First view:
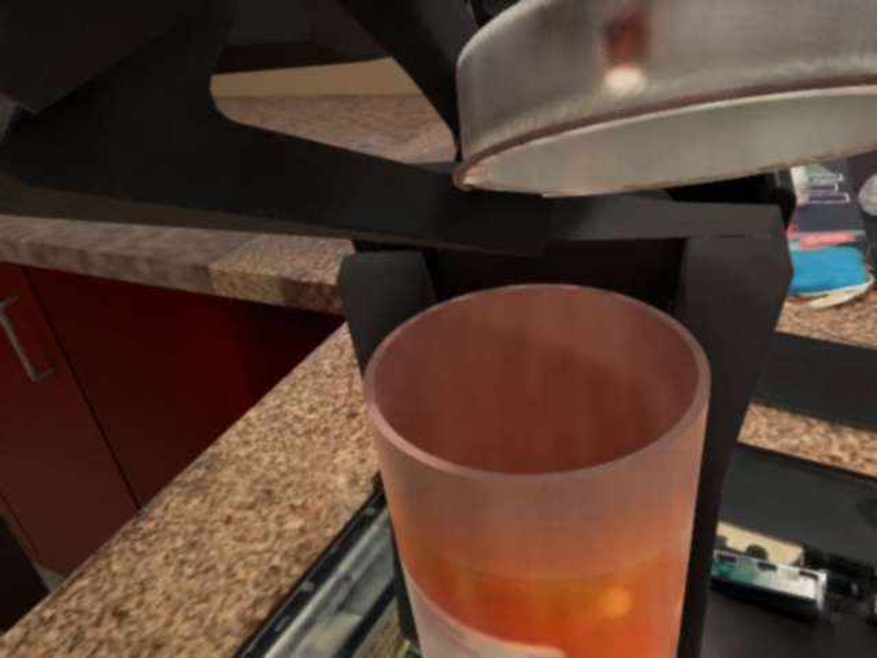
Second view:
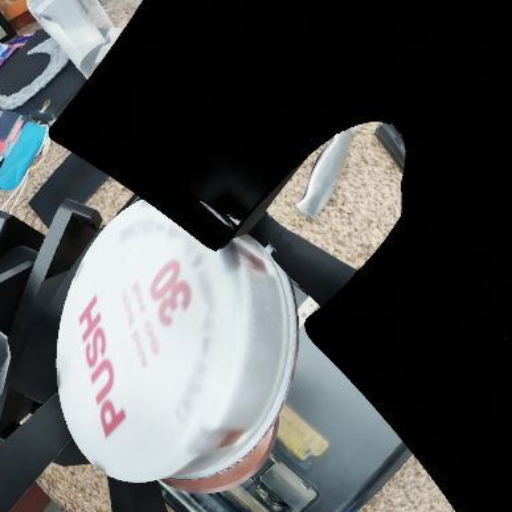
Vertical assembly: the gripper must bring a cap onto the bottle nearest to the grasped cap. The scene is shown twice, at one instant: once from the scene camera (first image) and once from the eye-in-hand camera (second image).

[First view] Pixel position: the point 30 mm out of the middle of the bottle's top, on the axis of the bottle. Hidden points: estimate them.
[518, 163]
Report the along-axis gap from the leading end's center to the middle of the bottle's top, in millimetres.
28
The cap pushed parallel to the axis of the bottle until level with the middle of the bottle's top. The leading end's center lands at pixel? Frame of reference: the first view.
[672, 343]
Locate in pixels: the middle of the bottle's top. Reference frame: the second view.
[194, 416]
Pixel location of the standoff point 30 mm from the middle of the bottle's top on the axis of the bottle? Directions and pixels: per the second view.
[156, 438]
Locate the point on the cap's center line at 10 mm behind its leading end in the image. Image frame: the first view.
[681, 78]
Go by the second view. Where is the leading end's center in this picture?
[172, 341]
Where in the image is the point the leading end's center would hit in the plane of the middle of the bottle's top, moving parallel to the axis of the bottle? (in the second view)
[204, 346]
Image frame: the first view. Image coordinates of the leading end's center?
[686, 158]
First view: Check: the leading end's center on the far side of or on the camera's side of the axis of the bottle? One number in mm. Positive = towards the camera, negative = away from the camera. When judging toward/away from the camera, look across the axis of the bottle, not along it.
-6
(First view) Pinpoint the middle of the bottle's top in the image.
[529, 362]
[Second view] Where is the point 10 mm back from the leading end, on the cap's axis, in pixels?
[136, 334]
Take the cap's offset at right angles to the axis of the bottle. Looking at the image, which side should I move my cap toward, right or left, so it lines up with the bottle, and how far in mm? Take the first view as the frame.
Left, 20 mm
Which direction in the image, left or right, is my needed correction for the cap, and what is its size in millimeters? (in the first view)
Left, 20 mm
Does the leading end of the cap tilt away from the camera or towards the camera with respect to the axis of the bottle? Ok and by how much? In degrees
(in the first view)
27° towards
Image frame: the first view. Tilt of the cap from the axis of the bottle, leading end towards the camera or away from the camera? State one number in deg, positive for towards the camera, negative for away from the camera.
27
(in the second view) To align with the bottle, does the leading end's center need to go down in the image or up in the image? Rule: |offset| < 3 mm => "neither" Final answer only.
Down
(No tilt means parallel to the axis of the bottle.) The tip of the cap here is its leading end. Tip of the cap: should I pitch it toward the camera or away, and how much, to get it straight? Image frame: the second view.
Away, 24°
